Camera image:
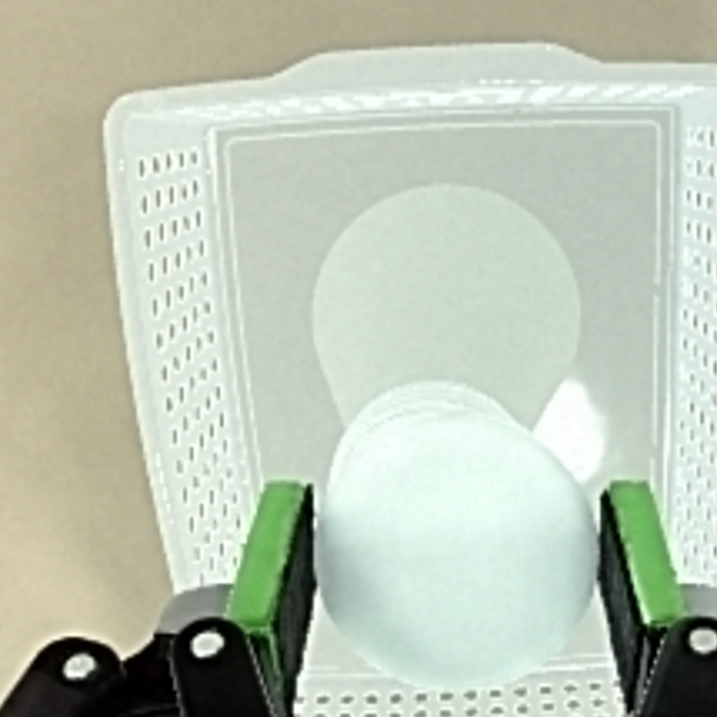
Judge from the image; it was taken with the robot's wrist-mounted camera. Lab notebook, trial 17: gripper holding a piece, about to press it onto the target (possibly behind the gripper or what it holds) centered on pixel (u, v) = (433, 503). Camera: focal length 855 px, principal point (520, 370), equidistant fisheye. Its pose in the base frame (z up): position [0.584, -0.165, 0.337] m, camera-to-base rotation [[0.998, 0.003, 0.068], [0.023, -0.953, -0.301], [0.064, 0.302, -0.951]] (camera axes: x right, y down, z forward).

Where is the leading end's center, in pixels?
(456, 544)
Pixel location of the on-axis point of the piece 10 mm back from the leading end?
(456, 555)
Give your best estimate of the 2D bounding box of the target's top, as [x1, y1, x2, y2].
[327, 403, 539, 593]
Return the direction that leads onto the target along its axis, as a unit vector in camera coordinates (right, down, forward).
[-0.06, -0.30, 0.95]
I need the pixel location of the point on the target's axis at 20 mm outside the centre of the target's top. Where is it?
(430, 549)
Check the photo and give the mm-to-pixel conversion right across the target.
4.7
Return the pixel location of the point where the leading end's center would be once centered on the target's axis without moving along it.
(430, 541)
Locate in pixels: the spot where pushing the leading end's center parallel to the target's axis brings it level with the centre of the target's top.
(456, 506)
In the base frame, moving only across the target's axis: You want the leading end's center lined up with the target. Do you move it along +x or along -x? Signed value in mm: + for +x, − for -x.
-5.0
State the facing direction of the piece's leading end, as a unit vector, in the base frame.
[0.00, -0.30, -0.95]
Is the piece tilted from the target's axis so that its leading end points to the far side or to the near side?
Far side
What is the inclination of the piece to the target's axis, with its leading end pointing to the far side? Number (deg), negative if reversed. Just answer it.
+17
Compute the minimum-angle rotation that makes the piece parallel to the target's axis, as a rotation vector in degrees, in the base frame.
[18, 0, 0]
